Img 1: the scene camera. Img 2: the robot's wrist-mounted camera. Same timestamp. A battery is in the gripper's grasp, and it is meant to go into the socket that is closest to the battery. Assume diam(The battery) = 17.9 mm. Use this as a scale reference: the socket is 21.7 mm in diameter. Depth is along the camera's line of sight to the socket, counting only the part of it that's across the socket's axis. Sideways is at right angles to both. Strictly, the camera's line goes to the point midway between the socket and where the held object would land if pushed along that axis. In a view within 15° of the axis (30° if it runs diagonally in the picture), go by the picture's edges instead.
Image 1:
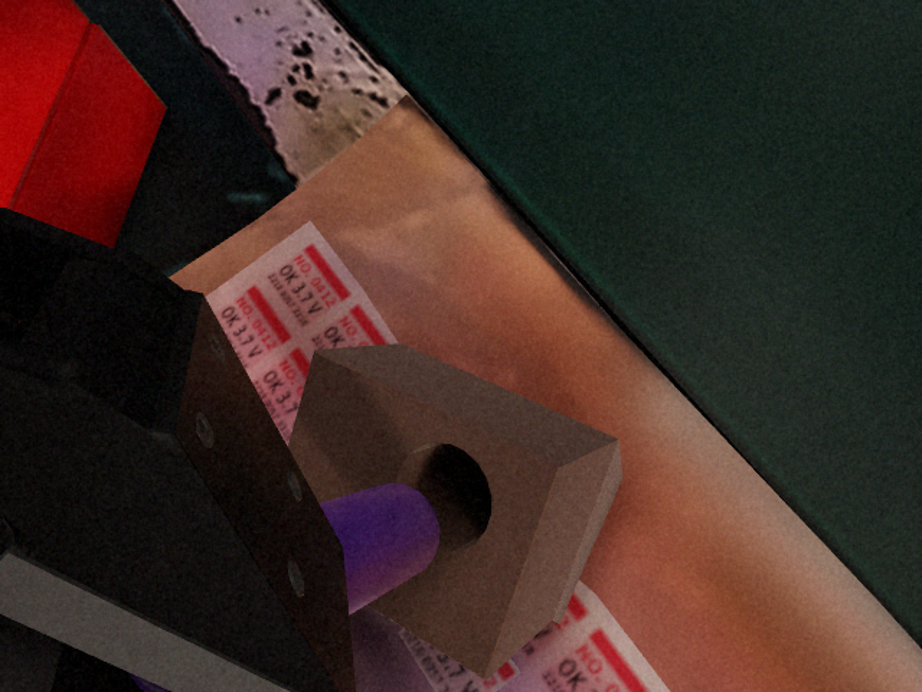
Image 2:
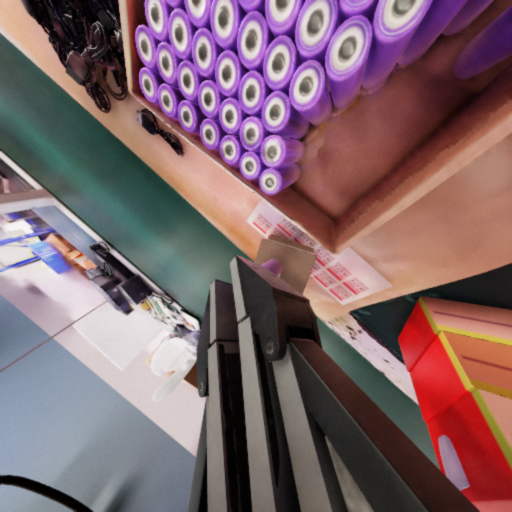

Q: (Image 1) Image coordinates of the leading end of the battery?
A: (397, 529)
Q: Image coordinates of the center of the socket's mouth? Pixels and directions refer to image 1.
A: (441, 497)
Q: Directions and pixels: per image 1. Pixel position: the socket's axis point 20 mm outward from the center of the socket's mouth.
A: (385, 521)
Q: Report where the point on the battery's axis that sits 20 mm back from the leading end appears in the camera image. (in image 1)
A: (349, 551)
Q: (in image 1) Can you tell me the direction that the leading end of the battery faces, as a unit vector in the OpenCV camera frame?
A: [0.33, 0.04, 0.94]
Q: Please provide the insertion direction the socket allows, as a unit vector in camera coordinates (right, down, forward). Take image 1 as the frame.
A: [0.47, -0.04, 0.88]
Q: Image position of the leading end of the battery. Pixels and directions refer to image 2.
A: (274, 266)
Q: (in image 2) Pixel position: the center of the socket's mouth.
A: (271, 269)
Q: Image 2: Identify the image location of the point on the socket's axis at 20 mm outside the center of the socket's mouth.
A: (268, 274)
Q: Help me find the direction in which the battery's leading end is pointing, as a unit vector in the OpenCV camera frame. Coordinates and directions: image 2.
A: [0.39, -0.19, 0.90]
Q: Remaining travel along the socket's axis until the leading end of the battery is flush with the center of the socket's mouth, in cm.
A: 0.87 cm
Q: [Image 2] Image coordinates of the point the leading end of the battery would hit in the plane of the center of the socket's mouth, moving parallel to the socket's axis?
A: (275, 265)
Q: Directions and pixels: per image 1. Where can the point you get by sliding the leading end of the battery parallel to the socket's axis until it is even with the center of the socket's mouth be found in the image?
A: (421, 519)
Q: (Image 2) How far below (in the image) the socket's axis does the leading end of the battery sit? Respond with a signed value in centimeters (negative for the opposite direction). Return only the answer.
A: -0.51
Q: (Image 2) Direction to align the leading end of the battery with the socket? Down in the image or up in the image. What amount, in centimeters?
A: down, 0.51 cm
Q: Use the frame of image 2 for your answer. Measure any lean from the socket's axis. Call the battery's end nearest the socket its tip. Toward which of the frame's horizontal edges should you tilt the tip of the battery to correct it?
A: Toward the bottom edge
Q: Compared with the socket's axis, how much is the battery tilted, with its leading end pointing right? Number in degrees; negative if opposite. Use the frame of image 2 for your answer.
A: 9
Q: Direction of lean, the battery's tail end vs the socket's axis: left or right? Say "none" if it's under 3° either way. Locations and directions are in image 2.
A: left
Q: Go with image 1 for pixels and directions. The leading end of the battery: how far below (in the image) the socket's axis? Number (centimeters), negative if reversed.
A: 0.22
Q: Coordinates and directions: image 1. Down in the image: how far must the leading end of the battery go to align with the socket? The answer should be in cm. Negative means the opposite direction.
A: -0.22
